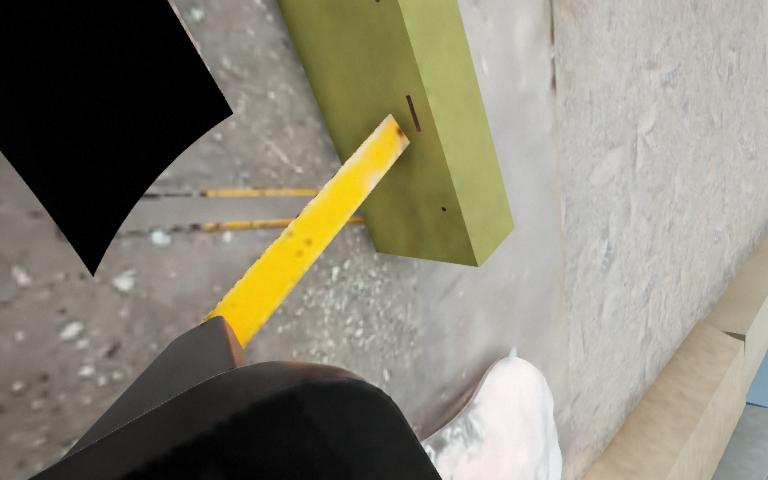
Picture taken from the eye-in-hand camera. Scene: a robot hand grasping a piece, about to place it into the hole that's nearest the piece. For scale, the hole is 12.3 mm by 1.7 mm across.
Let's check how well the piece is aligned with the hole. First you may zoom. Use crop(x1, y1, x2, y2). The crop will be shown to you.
crop(310, 50, 460, 200)
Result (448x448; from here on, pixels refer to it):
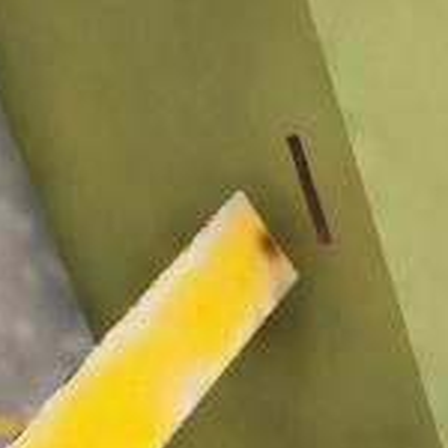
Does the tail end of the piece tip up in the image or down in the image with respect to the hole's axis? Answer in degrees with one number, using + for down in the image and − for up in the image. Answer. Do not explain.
9
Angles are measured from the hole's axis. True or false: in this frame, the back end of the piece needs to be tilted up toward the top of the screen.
True
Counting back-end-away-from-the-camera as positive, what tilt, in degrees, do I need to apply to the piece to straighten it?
8 degrees
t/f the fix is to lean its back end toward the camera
false
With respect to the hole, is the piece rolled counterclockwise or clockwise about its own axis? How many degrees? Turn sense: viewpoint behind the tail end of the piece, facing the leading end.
Counterclockwise, 14°
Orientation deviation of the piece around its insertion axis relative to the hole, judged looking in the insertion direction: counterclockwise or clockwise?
counterclockwise
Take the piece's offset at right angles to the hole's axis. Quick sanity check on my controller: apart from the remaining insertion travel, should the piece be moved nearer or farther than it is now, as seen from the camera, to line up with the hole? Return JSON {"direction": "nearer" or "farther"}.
{"direction": "nearer"}
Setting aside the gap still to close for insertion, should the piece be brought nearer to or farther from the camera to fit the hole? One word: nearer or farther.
nearer
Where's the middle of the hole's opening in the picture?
(309, 190)
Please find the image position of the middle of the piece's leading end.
(268, 234)
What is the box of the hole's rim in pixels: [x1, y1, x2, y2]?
[287, 135, 331, 244]
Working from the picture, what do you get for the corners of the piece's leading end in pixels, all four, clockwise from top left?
(235, 192), (242, 189), (300, 276), (293, 279)
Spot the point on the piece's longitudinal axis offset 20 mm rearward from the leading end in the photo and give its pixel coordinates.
(185, 334)
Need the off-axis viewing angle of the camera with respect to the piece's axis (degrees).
40°
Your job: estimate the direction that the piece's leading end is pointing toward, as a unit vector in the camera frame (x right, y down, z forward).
[0.43, -0.63, 0.64]
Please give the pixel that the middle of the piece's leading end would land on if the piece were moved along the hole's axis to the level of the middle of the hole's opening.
(283, 223)
